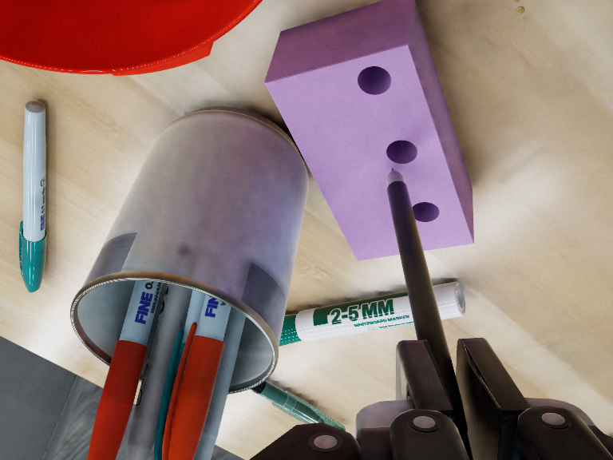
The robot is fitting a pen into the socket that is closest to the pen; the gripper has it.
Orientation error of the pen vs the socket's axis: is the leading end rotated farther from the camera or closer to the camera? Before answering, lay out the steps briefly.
If it were straight, the pen would be seen about 42° from end-on
It's seen about 30° from end-on
Its tail end leans 42 - 30 = 12° closer to the camera, so its leading end points farther from the camera
Answer: farther
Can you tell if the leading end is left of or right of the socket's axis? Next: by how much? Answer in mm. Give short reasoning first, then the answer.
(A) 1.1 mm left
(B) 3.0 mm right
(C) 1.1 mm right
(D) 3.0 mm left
Leading end at (392, 168), socket at (401, 152)
Gap along the axis ≈ 0.7 mm
Pushed straight in, it lands at (392, 167)
Its miss has a component of 8.3 px left
Scale that way ≈ 2.77 px/mm
Offset = 8.3 / 2.77 = 3.0 mm
Answer: D
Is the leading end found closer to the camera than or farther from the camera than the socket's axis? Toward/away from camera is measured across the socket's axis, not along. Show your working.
Leading end at (392, 168), socket at (401, 152)
Gap along the axis ≈ 0.7 mm
Pushed straight in, it lands at (392, 167)
Its miss has a component of 15.7 px farther from the camera
Scale that way ≈ 2.08 px/mm
Offset = 15.7 / 2.08 = 7.5 mm
Answer: farther
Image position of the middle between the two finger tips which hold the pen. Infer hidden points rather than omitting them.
(439, 374)
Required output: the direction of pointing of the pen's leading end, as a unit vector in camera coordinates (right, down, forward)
[-0.01, -0.57, 0.82]
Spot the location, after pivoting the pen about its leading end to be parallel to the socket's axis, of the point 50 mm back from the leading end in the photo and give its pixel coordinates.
(383, 274)
